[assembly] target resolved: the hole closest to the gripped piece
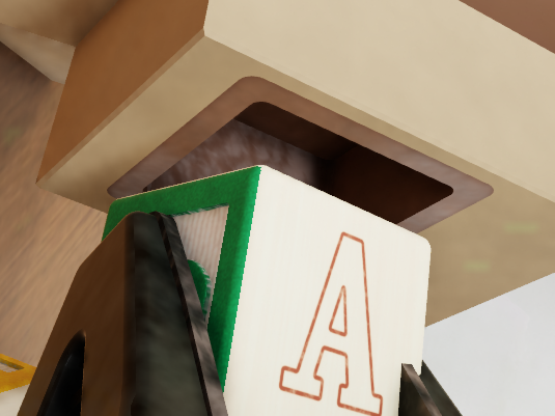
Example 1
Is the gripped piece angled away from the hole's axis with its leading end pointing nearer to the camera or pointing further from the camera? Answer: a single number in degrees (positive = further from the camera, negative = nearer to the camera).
-11

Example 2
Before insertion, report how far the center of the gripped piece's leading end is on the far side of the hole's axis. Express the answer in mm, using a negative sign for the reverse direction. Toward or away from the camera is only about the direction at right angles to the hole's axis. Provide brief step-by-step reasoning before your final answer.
Leading end at (270, 217), hole at (293, 191)
Gap along the axis ≈ 7.3 mm
Pushed straight in, it lands at (276, 167)
Its miss has a component of 21.6 px nearer to the camera
Scale that way ≈ 3.72 px/mm
Offset = 21.6 / 3.72 = 5.8 mm
So: -5.8

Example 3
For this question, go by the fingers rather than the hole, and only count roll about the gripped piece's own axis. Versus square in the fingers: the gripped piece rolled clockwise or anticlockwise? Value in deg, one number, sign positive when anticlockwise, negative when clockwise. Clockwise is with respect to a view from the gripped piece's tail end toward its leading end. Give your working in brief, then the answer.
Across its leading end, its midline runs from (177, 179) to (351, 251)
Square in the fingers, that would run from (166, 182) to (363, 248)
So it's rolled about 9° clockwise
So: -9

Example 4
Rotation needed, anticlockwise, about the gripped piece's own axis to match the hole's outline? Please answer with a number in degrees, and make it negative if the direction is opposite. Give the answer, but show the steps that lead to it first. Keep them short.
Across its leading end, its midline runs from (177, 179) to (351, 251)
Matched to the hole, that would run from (165, 183) to (365, 248)
So it's rolled about 11° clockwise
So: 11

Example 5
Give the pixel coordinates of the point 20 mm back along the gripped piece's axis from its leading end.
(244, 380)

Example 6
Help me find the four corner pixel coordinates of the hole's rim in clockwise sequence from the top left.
(138, 192), (258, 98), (459, 190), (321, 265)

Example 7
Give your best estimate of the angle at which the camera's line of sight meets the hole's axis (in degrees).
61°

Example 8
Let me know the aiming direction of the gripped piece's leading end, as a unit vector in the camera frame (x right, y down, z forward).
[0.13, -0.87, 0.47]

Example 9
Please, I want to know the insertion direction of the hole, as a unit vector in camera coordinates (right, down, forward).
[0.09, -0.78, 0.62]

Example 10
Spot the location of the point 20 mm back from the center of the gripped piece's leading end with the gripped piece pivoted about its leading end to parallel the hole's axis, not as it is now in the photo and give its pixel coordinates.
(249, 372)

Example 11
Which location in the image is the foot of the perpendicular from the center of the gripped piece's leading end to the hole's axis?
(288, 240)
